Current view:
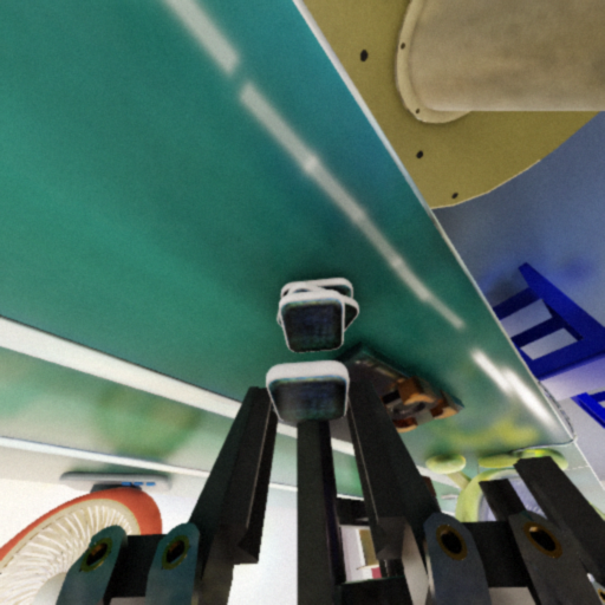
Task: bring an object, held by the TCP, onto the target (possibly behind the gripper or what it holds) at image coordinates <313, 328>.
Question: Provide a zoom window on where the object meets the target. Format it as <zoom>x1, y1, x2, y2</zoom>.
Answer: <zoom>190, 260, 360, 430</zoom>
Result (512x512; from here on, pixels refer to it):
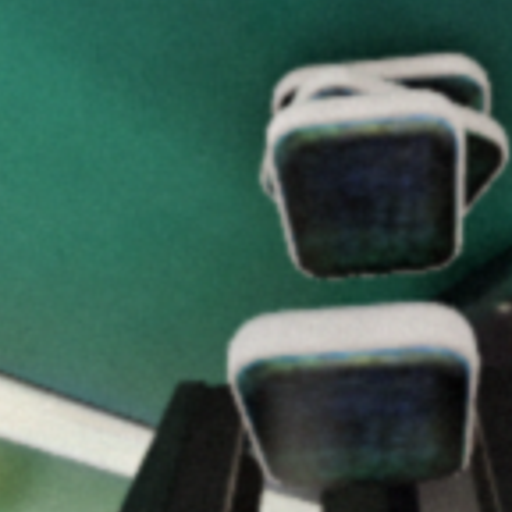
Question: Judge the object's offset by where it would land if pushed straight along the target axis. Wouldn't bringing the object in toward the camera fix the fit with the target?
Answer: Yes
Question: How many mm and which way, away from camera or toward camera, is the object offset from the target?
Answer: 7 mm away from the camera.
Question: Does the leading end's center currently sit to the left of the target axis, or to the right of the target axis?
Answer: left
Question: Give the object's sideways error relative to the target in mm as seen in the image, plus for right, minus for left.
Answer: -5 mm
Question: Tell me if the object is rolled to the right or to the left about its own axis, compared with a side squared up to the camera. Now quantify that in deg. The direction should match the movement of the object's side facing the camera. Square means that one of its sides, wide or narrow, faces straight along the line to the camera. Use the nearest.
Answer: 2.9° left
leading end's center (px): (357, 368)
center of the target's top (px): (371, 206)
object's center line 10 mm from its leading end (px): (359, 425)
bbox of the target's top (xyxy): [268, 113, 464, 281]
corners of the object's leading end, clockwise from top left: (248, 305), (447, 291), (444, 419), (286, 429)
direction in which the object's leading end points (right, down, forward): [-0.02, -0.65, 0.76]
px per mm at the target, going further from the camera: 3.4
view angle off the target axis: 47.8°
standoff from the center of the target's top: 31 mm
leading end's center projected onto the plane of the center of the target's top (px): (350, 232)
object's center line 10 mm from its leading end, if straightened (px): (360, 425)
